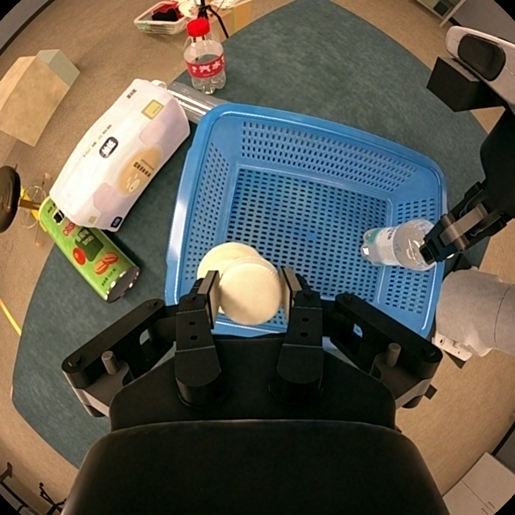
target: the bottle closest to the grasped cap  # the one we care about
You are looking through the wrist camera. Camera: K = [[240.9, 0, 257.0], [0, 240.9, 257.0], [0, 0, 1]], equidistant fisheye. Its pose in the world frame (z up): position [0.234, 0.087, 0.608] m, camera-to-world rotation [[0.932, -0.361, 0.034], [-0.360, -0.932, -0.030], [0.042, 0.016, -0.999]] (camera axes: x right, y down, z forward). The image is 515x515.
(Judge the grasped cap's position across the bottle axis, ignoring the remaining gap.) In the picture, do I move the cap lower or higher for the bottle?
Move it lower in the picture.

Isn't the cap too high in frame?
Yes

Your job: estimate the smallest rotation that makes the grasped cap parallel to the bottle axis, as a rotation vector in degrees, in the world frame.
[-10, 5, 0]

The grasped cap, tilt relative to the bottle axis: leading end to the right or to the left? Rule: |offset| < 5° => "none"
none

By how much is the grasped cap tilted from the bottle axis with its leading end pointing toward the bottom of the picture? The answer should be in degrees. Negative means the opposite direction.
-11

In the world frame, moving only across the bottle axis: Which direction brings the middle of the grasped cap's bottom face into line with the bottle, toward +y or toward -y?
+y

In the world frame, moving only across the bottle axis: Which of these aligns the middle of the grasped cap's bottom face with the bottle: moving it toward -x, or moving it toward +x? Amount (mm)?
13.7 mm -x

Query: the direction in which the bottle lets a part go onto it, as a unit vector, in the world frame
[0.00, 0.00, -1.00]

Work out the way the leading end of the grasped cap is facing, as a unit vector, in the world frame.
[0.08, 0.17, -0.98]

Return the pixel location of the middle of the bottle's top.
(230, 283)

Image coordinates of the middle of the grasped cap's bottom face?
(250, 285)

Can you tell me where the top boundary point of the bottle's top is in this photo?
(230, 260)

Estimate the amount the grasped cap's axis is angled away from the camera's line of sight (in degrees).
18

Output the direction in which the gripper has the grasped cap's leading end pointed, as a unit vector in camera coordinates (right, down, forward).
[-0.03, -0.20, 0.98]

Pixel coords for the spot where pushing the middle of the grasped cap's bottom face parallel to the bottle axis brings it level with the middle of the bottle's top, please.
(249, 281)

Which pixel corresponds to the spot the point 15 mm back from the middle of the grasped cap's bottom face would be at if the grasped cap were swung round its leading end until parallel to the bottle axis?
(250, 288)
